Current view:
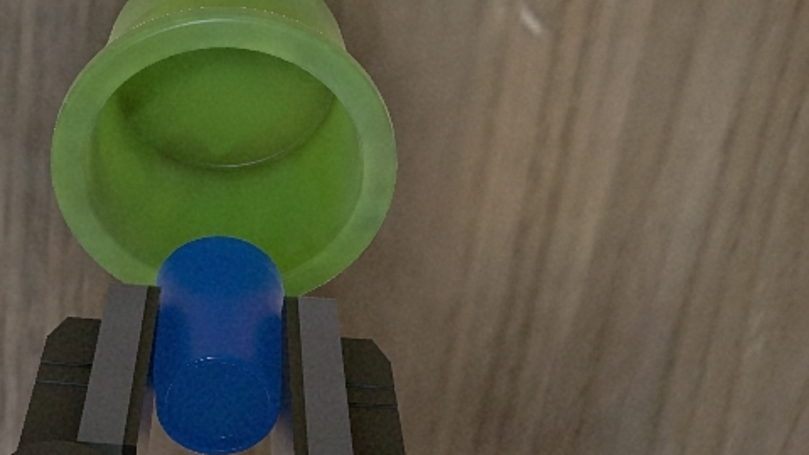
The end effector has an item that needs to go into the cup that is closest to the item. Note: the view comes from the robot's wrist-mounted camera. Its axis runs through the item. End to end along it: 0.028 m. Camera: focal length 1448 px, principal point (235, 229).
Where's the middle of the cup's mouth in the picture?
(223, 174)
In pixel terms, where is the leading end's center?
(218, 290)
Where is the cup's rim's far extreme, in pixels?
(221, 287)
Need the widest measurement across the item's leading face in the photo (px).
130
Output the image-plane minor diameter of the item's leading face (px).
110
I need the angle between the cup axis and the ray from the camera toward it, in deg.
32
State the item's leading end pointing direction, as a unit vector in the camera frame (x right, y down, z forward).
[0.00, -0.49, 0.87]
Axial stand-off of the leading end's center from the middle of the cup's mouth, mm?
17.3 mm
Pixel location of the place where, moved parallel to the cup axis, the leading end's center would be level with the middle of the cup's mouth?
(220, 223)
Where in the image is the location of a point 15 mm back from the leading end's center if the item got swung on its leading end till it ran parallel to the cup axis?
(217, 357)
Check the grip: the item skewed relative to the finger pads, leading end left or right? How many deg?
1° left
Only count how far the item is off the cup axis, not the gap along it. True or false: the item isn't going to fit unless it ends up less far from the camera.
True
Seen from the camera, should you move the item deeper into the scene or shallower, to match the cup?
Shallower
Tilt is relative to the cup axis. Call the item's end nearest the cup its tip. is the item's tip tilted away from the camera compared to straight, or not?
yes
